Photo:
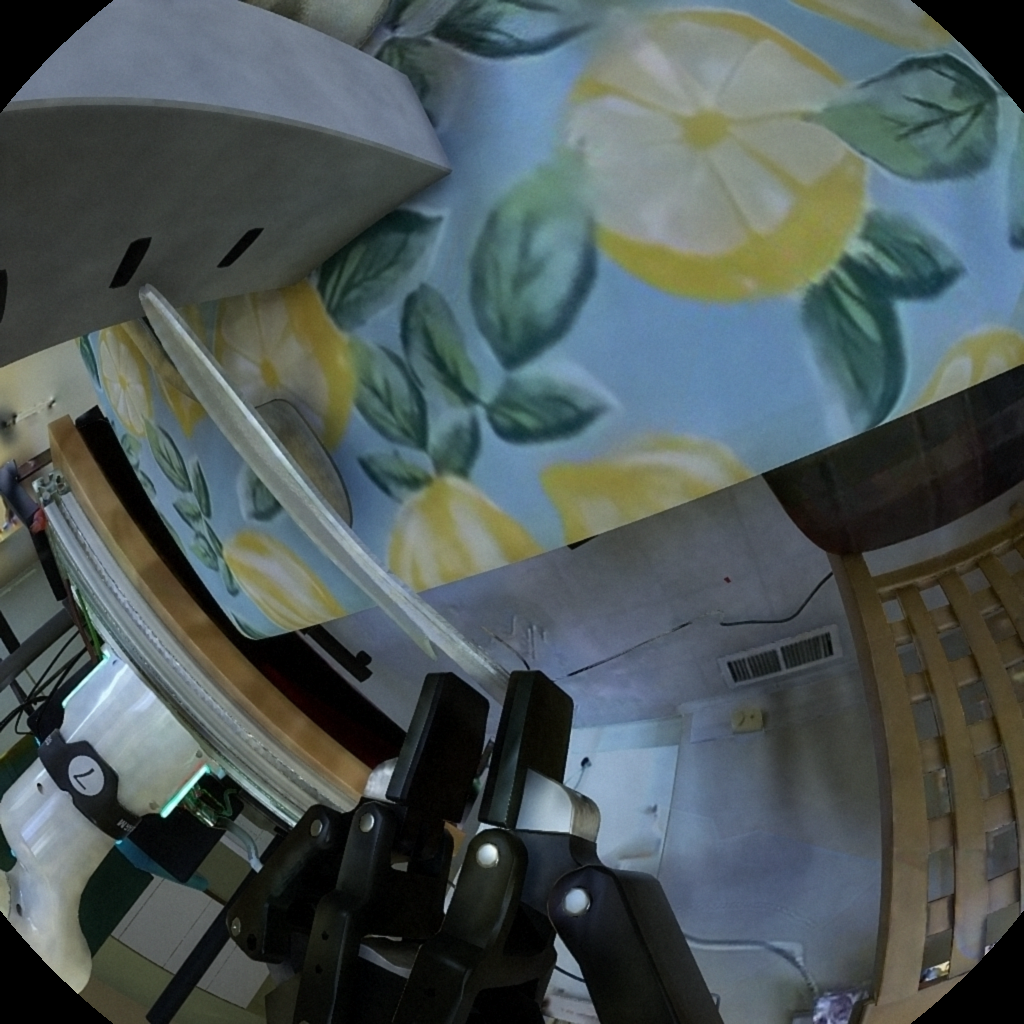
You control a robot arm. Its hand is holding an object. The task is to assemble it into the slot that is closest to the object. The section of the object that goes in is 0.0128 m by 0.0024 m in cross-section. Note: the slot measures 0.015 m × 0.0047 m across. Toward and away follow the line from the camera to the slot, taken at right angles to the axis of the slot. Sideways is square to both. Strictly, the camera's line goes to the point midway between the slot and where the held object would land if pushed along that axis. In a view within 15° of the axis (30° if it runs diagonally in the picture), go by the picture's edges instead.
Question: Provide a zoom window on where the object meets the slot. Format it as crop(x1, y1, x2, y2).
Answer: crop(0, 110, 370, 480)
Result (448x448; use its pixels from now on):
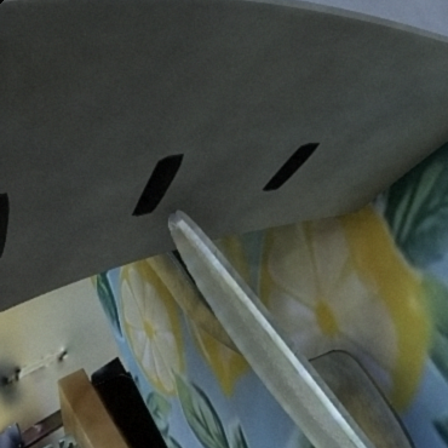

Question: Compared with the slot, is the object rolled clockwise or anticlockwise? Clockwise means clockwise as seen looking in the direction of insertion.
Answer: Anticlockwise

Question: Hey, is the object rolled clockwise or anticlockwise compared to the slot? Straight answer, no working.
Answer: Anticlockwise

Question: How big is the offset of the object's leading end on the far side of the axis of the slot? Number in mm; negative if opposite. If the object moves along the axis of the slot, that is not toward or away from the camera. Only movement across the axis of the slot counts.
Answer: +7.1

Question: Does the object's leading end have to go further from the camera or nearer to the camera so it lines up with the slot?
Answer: Nearer

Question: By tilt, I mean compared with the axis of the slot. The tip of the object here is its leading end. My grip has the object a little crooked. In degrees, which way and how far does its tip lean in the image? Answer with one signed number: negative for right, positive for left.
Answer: 14°

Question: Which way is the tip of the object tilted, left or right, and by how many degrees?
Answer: Left, 14 degrees

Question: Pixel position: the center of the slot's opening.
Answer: (157, 186)

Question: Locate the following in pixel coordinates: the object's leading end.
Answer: (170, 215)

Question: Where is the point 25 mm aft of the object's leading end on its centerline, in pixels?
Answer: (247, 321)

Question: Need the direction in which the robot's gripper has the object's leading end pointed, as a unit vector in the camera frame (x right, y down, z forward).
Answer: [-0.55, -0.72, -0.43]

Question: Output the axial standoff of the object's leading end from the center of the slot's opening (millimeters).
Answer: 2.6

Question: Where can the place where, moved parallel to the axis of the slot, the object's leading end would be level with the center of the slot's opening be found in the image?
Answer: (167, 202)

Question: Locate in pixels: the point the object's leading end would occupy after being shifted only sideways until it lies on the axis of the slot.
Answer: (161, 199)
